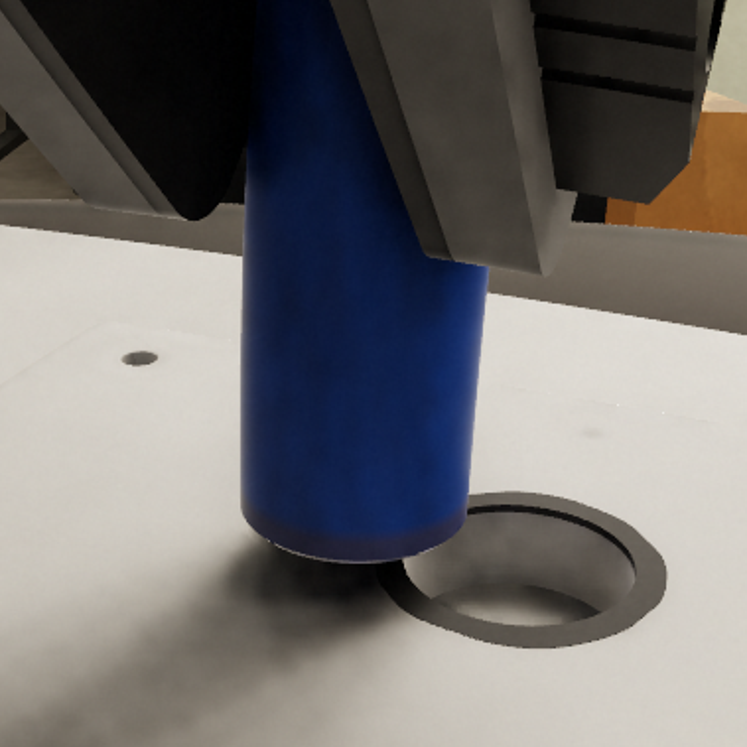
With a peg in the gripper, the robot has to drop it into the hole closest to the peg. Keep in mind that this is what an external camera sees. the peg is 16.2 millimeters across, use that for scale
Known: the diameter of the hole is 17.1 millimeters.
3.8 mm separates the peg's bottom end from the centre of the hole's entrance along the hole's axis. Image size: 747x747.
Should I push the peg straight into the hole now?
Not yet. Shift the peg 12.2 mm to the right. Then guide it straight in.
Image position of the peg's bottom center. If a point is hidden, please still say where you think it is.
[353, 509]
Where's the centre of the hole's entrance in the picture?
[519, 560]
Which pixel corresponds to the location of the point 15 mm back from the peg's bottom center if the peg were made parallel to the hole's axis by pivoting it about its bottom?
[359, 308]
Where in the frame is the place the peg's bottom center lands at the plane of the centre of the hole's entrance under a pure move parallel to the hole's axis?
[353, 555]
